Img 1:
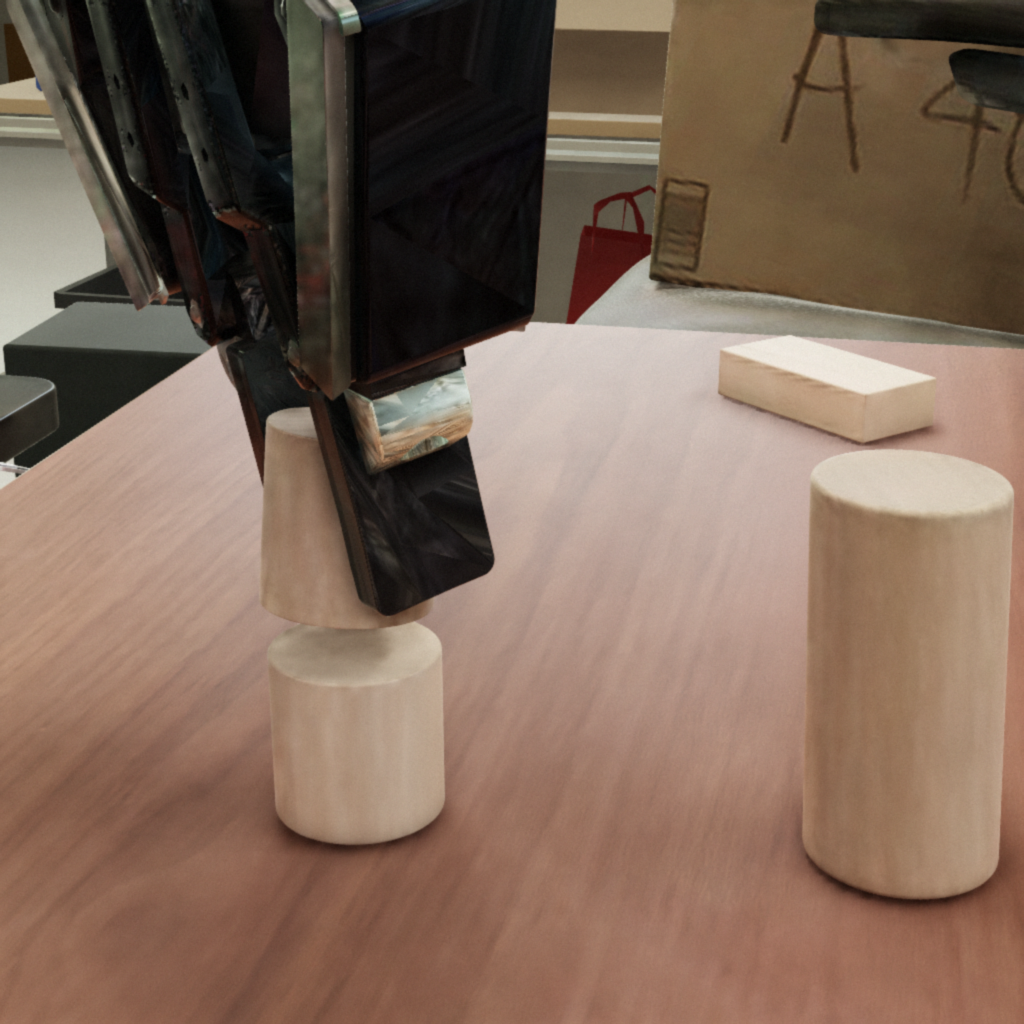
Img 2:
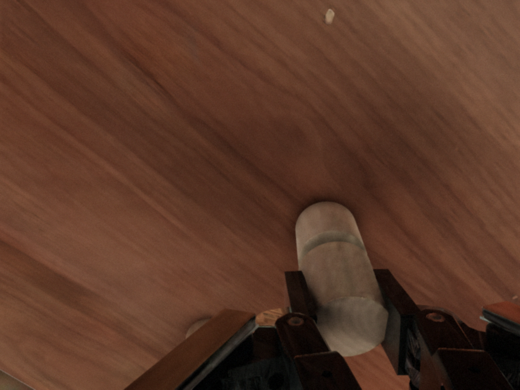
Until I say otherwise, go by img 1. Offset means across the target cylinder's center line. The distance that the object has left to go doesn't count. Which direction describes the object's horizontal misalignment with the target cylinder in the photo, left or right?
Left
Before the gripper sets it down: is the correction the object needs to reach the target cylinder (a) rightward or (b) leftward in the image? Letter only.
a
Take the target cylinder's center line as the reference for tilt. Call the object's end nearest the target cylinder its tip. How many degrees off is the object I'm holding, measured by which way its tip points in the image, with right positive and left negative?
-4°
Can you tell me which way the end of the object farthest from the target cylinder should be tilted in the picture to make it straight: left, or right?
Left
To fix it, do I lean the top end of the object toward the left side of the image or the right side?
Left side
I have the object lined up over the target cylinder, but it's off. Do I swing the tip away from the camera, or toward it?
Away from the camera.
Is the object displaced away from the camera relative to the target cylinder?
No
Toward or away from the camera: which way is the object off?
Toward the camera
